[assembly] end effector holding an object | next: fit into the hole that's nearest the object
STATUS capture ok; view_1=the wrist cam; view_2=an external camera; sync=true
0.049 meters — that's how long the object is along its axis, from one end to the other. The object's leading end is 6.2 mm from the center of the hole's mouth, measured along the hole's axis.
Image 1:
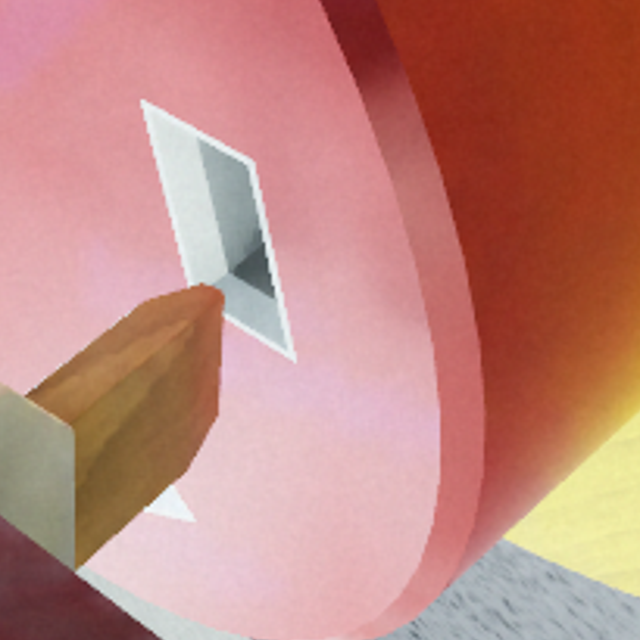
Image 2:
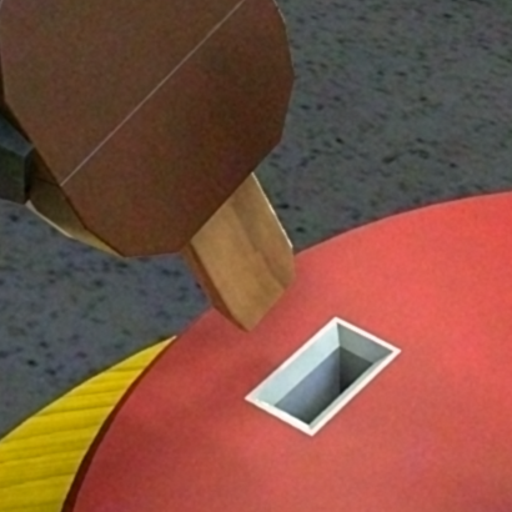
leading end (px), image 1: (211, 348)
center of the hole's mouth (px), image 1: (220, 234)
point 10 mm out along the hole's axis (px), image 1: (75, 351)
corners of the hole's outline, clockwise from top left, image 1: (159, 122), (241, 169), (279, 339), (201, 291)
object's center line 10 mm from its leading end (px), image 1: (87, 453)
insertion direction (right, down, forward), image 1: [0.72, -0.61, 0.32]
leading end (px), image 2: (269, 304)
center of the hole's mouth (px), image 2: (324, 374)
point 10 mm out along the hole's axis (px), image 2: (323, 295)
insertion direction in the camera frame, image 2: [-0.03, 0.80, 0.60]
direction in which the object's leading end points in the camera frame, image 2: [0.31, 0.70, 0.64]
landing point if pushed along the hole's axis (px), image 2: (270, 352)
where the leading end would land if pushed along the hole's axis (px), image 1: (302, 273)
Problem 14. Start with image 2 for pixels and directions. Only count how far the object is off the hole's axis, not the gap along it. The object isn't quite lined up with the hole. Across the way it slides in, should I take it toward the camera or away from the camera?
toward
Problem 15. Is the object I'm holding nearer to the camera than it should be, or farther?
It's farther than it should be.
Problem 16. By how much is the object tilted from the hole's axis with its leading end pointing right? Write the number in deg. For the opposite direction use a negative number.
20
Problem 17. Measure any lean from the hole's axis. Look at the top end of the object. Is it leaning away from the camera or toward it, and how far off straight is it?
Toward the camera, 4 degrees
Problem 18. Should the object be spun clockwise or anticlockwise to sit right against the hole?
anticlockwise
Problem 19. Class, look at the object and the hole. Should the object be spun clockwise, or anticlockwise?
anticlockwise
